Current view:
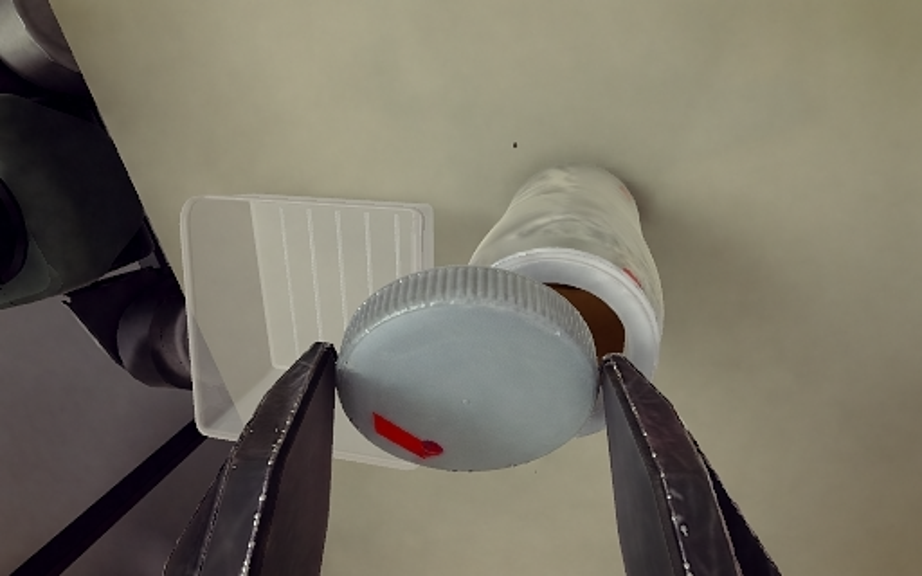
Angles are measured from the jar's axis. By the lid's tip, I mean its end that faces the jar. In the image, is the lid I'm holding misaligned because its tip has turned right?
No
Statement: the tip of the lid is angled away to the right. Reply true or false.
false
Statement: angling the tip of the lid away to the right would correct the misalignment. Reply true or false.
true
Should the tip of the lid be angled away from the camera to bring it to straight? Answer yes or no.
yes
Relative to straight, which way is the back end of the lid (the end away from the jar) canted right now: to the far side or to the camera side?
Far side
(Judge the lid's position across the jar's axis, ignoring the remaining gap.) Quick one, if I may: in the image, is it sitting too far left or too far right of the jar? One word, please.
left
